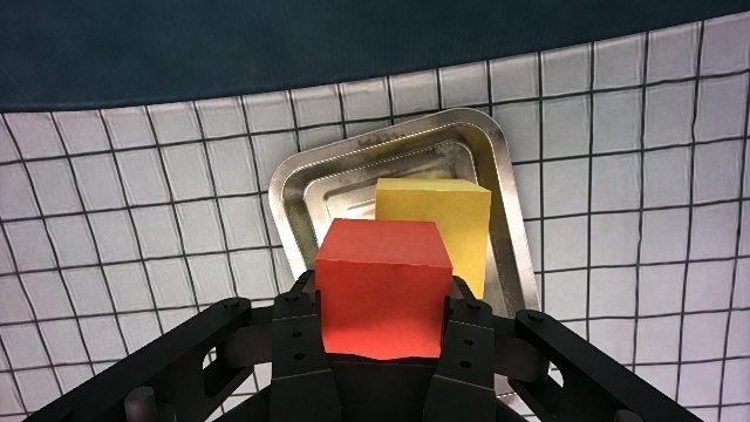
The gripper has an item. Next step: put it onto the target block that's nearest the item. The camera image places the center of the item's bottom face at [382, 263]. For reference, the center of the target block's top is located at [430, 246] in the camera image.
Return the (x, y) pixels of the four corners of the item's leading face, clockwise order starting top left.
[333, 217], [435, 221], [427, 306], [334, 302]
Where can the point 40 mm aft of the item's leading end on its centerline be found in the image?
[381, 309]
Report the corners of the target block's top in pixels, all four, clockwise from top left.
[374, 189], [492, 190], [483, 299], [373, 297]
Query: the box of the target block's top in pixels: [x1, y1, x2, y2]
[373, 189, 492, 299]
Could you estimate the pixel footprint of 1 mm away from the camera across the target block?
1.6
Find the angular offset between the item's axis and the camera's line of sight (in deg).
27.0 deg
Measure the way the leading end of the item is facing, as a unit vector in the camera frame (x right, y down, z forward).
[0.03, -0.31, 0.95]
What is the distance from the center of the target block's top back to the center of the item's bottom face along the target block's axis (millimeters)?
32.4 mm
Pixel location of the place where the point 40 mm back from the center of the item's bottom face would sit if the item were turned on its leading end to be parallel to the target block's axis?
[381, 299]
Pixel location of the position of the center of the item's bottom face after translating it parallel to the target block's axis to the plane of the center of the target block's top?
[383, 245]
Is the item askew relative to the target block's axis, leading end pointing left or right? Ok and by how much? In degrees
right, 1.4 deg
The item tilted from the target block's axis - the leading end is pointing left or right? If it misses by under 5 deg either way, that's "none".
none
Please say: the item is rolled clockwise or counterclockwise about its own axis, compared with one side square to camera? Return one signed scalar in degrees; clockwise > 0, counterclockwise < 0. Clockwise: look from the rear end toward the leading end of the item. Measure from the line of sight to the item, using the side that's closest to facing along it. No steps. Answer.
0.8
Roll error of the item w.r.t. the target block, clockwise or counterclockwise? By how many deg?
clockwise, 1.2 deg
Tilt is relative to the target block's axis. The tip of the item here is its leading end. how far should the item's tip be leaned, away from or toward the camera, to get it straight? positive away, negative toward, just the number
+6.2°
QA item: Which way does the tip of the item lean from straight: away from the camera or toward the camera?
The tip leans 6.2° toward the camera.
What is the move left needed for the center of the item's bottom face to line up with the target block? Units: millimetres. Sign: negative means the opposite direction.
-28.3
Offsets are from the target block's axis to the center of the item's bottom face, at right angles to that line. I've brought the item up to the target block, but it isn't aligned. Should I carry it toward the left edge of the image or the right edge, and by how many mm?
The right edge, 28.3 mm
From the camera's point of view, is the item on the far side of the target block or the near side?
The near side
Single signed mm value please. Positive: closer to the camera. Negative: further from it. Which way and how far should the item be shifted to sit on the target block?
-6.5
